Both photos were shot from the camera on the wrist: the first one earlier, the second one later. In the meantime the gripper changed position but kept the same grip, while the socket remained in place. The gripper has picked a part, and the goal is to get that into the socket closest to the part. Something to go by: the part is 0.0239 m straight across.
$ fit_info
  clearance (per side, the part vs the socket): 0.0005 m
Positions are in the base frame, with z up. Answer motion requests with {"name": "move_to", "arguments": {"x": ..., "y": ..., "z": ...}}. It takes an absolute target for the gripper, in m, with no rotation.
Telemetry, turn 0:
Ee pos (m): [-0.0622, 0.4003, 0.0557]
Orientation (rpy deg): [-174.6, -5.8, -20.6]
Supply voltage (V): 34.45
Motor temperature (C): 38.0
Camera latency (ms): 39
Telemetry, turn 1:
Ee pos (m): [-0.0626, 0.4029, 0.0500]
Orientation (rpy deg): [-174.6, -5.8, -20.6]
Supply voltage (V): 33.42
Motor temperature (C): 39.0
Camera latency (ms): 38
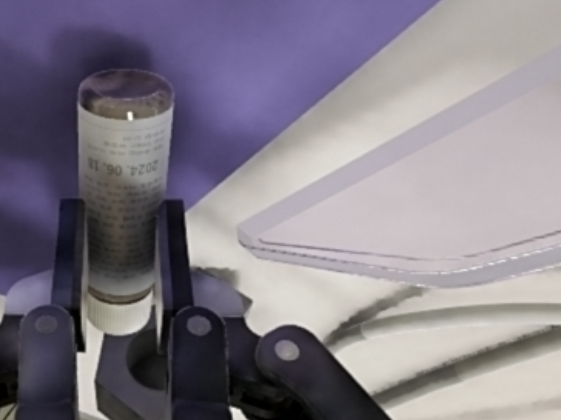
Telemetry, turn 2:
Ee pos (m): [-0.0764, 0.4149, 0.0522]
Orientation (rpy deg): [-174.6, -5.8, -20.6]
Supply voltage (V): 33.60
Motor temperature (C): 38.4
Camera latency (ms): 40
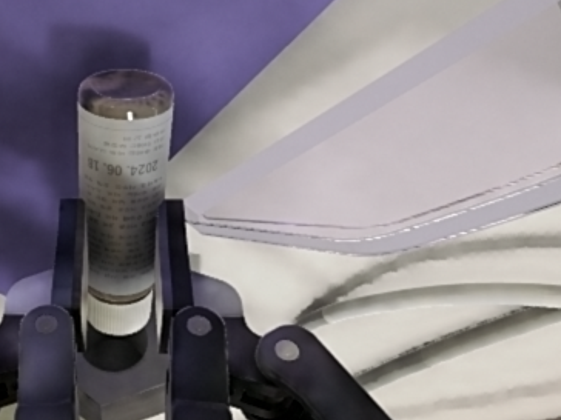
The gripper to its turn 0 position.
{"name": "move_to", "arguments": {"x": -0.0622, "y": 0.4003, "z": 0.0557}}
